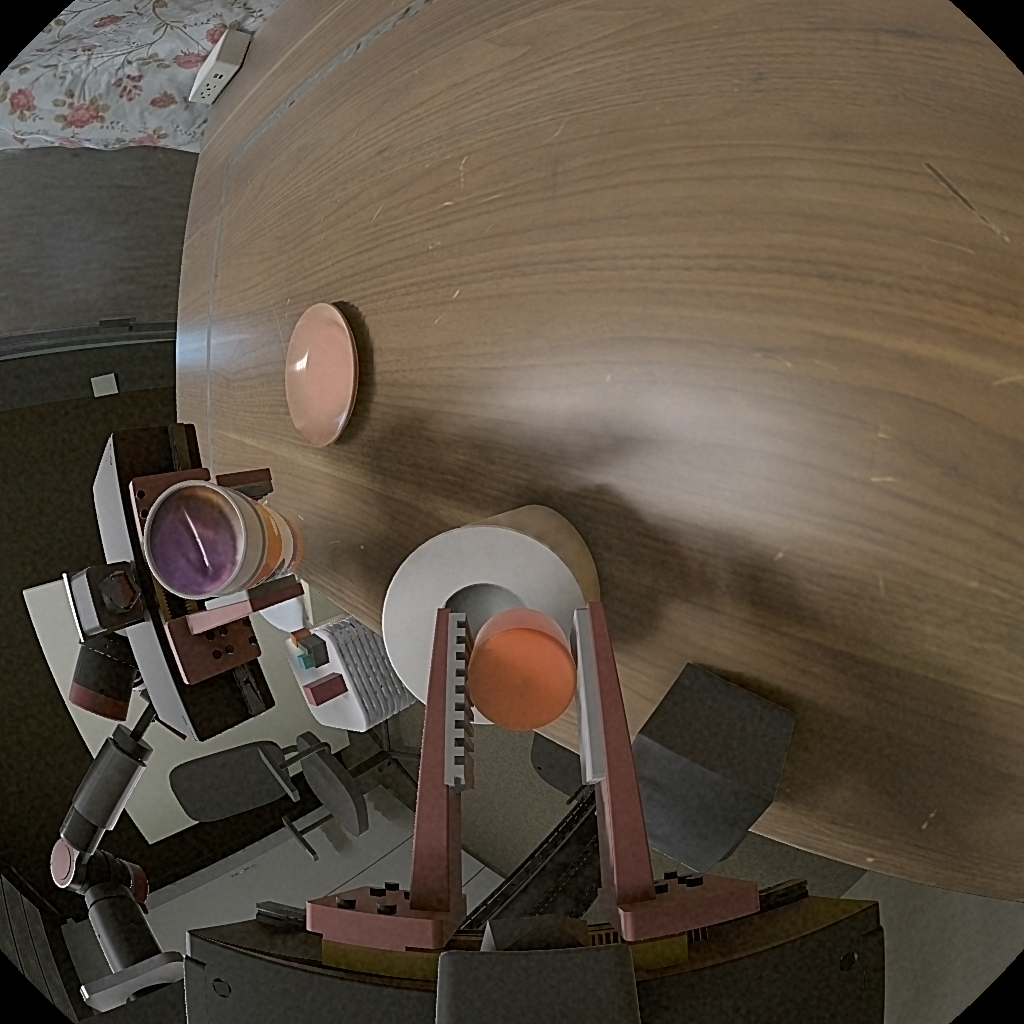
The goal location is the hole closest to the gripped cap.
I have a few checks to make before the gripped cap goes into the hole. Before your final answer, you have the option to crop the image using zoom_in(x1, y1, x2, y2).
zoom_in(390, 510, 630, 750)
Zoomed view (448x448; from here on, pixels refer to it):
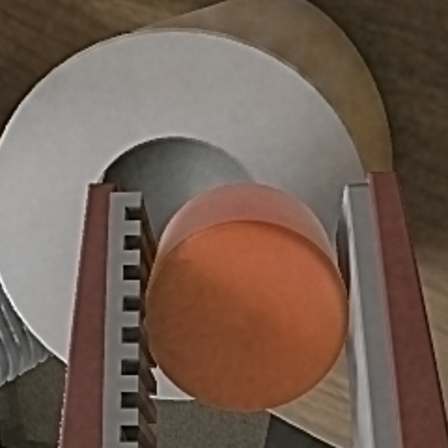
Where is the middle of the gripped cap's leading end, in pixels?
[244, 268]
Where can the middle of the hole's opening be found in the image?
[176, 225]
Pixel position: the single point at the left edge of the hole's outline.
[87, 217]
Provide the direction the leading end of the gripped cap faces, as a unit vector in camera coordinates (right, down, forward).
[0.01, 0.01, 1.00]
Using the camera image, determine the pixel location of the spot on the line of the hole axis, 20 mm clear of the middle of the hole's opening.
[169, 259]
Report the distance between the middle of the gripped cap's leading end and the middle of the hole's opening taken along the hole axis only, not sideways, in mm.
18 mm
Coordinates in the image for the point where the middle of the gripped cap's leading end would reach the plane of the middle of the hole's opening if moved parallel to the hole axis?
[242, 236]
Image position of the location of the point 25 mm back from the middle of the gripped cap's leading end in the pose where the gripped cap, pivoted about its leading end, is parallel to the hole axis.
[248, 327]
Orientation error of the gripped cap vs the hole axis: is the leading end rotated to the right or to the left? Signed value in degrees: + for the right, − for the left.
1
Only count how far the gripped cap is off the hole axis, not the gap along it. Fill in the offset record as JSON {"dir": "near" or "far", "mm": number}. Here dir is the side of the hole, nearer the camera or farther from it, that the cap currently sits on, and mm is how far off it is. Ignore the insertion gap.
{"dir": "far", "mm": 1}
